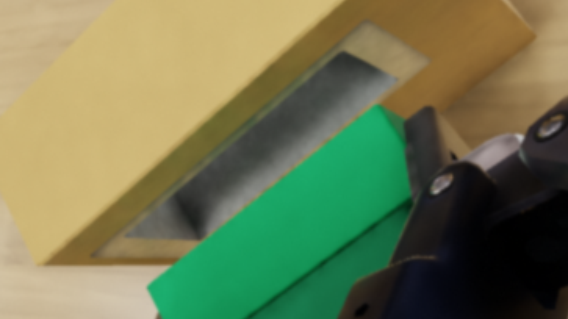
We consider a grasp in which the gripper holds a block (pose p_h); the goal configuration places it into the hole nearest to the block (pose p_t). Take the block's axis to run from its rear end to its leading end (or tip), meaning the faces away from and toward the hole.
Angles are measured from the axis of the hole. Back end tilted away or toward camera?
toward
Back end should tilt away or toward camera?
away
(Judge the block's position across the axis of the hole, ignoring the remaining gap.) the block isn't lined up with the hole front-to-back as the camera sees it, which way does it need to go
back, away from the camera
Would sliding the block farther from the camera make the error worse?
No
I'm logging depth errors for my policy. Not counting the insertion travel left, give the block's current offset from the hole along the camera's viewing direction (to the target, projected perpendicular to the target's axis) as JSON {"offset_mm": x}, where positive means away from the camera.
{"offset_mm": -2.5}
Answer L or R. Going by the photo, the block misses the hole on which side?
L
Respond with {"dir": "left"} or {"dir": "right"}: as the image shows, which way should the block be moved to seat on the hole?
{"dir": "right"}
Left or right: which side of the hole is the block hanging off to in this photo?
left
